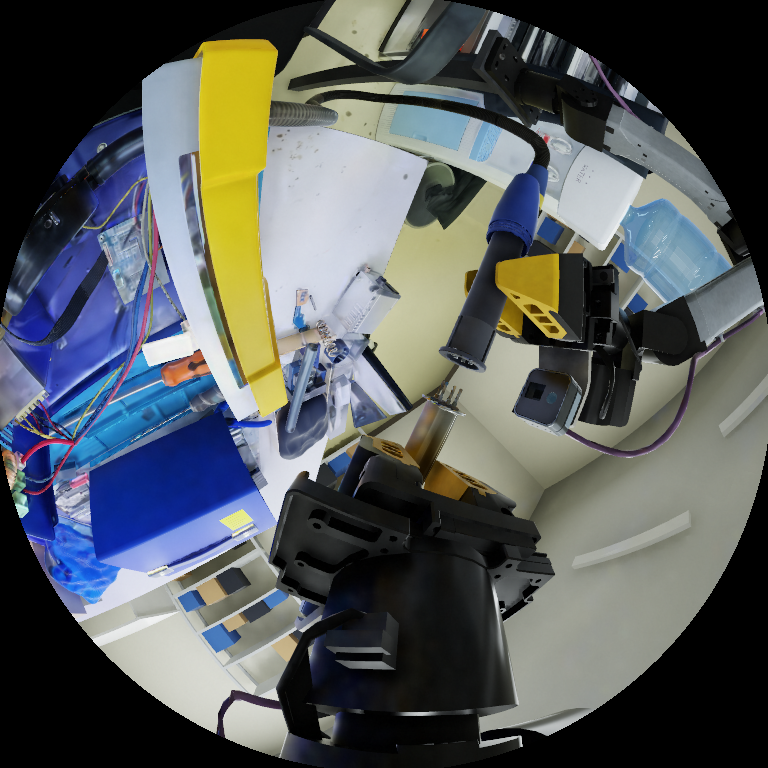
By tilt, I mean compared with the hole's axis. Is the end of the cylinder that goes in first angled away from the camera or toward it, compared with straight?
toward

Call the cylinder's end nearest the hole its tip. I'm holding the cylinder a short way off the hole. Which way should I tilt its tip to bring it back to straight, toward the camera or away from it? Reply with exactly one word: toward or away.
away

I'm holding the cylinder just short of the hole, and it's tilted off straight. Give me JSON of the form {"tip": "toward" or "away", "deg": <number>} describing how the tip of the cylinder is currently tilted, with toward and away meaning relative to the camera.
{"tip": "toward", "deg": 5}

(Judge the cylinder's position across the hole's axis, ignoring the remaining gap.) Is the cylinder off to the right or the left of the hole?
It's off to the right.

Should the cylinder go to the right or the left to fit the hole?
It should go to the left.

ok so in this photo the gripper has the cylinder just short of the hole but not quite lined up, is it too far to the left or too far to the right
too far to the right
